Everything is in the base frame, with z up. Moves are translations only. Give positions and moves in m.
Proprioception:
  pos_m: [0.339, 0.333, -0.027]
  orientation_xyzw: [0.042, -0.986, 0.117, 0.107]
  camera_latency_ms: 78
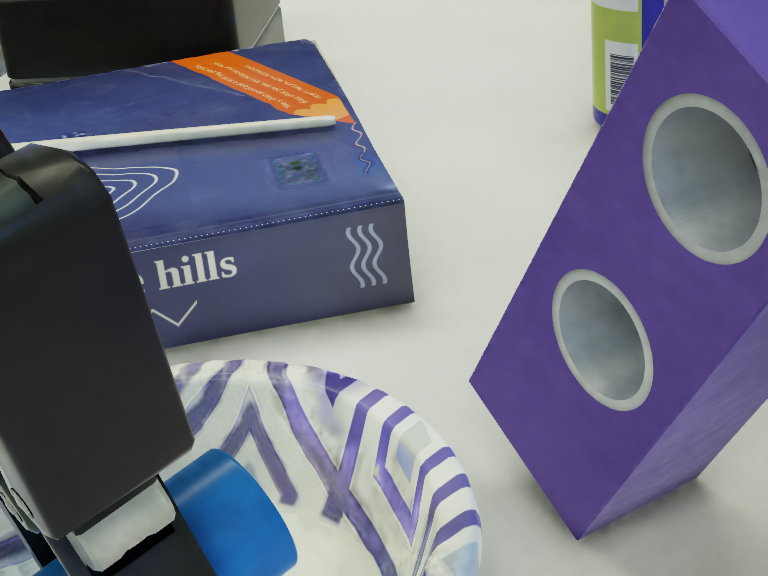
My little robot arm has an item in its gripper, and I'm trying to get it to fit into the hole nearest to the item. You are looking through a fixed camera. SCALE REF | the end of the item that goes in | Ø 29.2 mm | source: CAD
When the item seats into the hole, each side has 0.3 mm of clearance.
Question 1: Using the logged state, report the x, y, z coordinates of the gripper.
[0.339, 0.333, -0.027]
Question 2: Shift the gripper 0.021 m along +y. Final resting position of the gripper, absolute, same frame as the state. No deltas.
[0.339, 0.354, -0.027]
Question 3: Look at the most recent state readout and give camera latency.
78 ms
